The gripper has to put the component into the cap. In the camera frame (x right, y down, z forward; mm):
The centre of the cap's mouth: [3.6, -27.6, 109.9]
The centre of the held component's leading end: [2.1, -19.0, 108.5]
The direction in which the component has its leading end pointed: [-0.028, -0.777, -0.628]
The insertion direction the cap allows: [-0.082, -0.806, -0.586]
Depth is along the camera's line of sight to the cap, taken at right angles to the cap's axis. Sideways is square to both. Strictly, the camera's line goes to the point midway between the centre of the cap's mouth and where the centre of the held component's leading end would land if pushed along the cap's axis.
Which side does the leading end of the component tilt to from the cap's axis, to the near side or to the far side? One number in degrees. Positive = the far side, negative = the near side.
-3
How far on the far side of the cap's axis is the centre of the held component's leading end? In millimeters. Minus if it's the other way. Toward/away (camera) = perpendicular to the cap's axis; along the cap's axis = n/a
-6.2
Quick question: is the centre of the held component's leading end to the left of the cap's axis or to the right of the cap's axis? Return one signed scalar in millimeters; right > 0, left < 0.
-2.0
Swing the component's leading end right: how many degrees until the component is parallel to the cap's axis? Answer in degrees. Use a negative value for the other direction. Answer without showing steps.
-3
